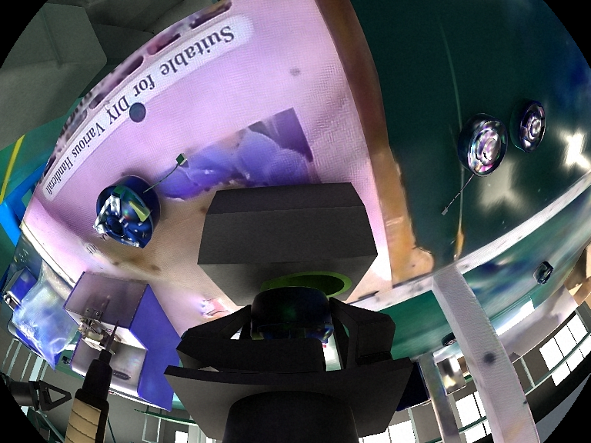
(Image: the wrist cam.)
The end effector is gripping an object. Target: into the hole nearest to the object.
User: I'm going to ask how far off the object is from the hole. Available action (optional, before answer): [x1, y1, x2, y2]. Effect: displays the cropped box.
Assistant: [180, 210, 410, 440]
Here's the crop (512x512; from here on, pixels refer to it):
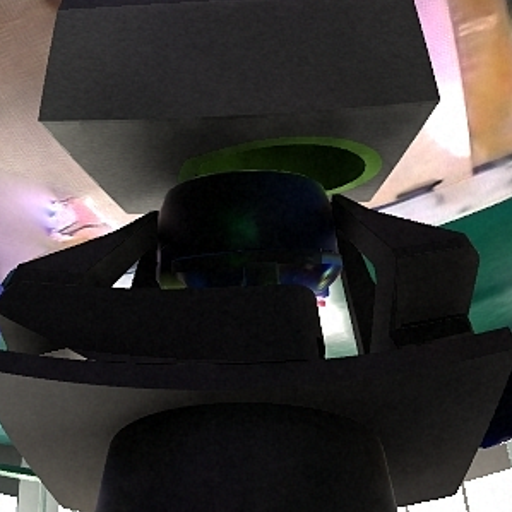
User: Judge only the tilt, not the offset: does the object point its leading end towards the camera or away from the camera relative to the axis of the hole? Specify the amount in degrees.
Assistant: 0.5° towards
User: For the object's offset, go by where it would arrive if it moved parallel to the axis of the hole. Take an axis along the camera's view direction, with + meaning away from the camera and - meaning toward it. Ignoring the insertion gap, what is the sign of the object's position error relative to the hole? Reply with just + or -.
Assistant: -
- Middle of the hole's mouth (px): x=280, y=176
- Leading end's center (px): x=244, y=191
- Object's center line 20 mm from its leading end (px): x=247, y=245
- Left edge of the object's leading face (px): x=168, y=194
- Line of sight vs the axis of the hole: 72.5°
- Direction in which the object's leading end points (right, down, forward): [-0.06, -0.83, 0.56]
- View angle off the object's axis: 74.4°
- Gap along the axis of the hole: 7 mm
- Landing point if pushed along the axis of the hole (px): x=243, y=172
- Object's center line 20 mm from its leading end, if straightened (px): x=247, y=245
